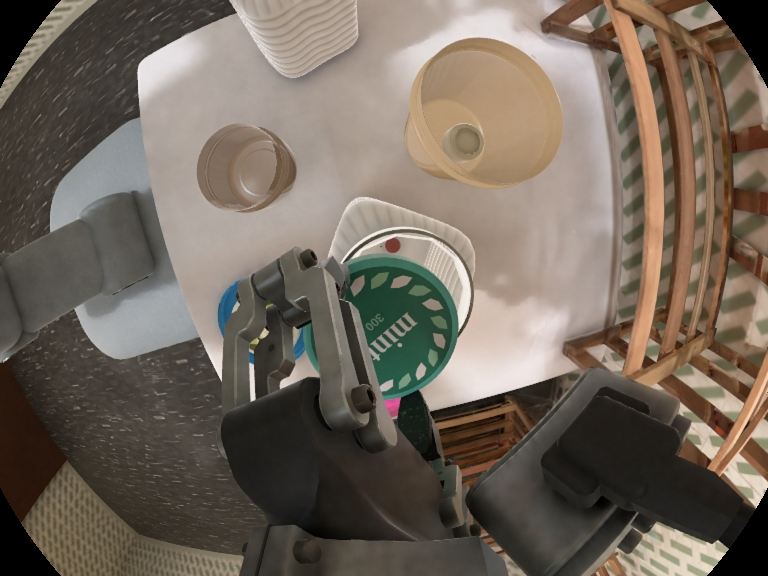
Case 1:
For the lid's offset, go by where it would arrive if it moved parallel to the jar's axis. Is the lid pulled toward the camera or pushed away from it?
pushed

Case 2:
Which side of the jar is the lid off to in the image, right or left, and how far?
Left, 17.5 mm

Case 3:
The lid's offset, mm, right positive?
-17.5 mm

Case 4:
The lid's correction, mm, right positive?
17.5 mm

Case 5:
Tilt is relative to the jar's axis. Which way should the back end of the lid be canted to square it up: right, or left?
It should be canted left.
